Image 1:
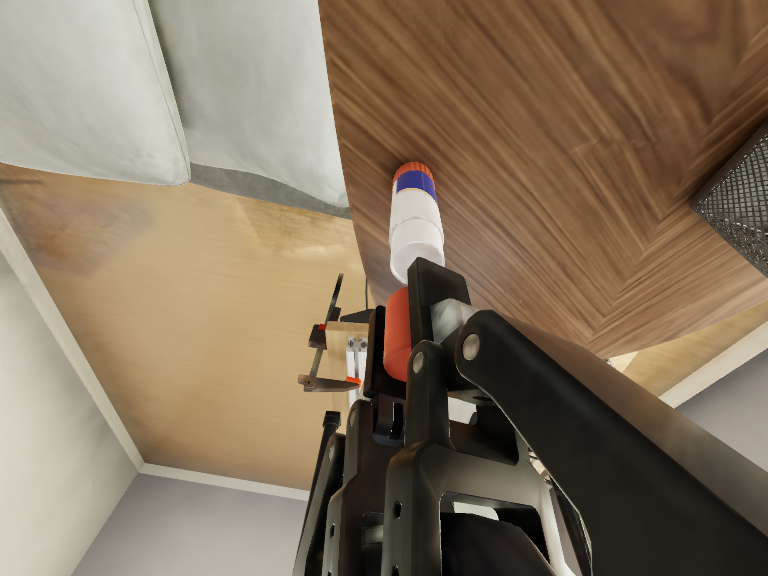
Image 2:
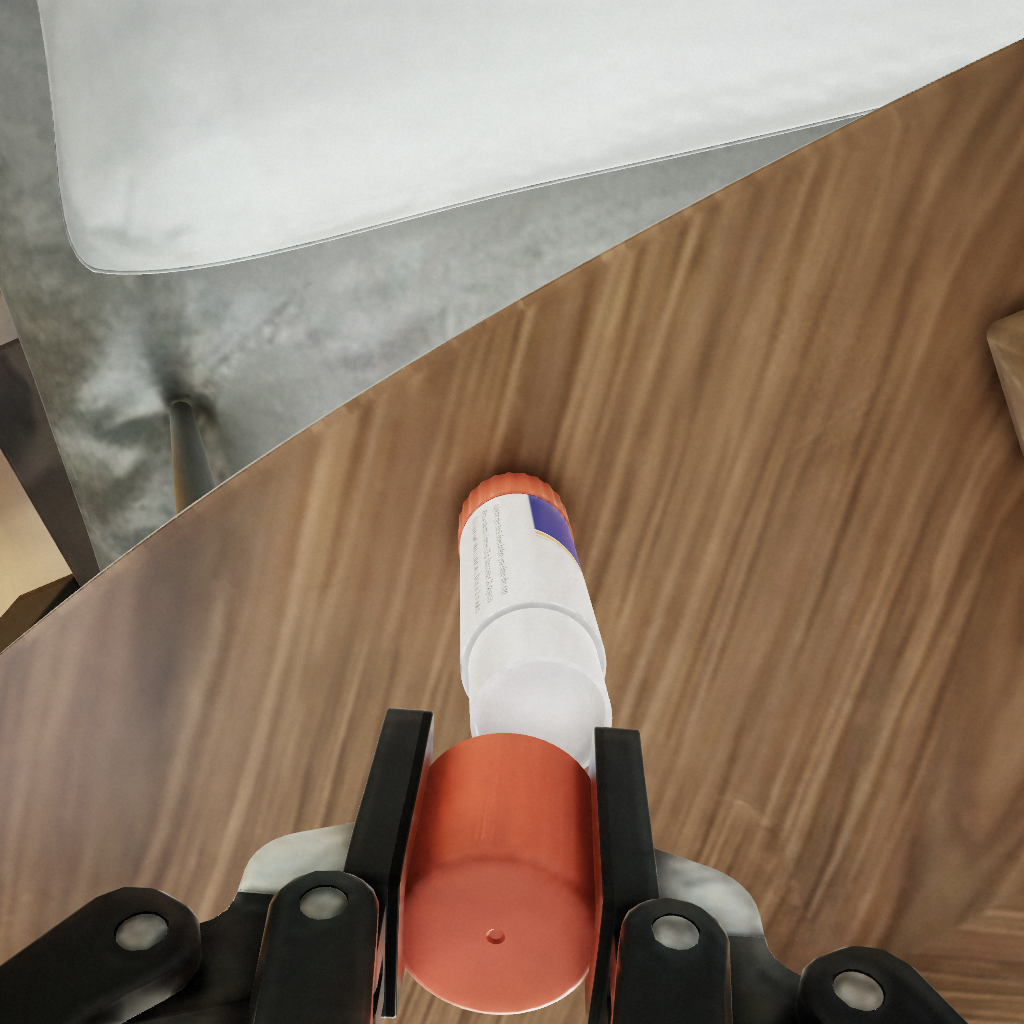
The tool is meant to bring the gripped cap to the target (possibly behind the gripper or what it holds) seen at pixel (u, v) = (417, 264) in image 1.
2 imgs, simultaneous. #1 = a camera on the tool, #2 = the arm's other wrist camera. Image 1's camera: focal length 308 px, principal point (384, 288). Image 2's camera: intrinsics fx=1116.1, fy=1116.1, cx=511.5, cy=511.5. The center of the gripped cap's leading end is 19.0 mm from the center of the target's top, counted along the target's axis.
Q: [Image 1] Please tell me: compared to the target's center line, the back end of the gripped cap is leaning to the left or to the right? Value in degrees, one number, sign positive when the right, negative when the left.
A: -1
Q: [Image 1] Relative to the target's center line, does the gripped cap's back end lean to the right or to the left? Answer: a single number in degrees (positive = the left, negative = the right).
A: 1
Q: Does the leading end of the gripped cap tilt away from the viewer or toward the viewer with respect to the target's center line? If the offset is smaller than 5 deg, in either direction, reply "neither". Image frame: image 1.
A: Toward
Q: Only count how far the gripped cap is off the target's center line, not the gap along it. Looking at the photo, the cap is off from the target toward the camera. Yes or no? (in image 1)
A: No
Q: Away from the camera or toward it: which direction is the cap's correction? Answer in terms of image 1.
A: Toward the camera.
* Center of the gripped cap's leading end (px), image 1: (420, 308)
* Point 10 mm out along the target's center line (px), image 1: (418, 279)
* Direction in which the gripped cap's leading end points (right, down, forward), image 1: [0.05, -0.71, 0.70]
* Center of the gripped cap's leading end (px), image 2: (507, 810)
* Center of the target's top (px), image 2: (541, 721)
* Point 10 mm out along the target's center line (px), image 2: (546, 753)
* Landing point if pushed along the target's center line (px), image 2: (502, 743)
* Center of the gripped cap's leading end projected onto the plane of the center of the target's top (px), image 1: (418, 278)
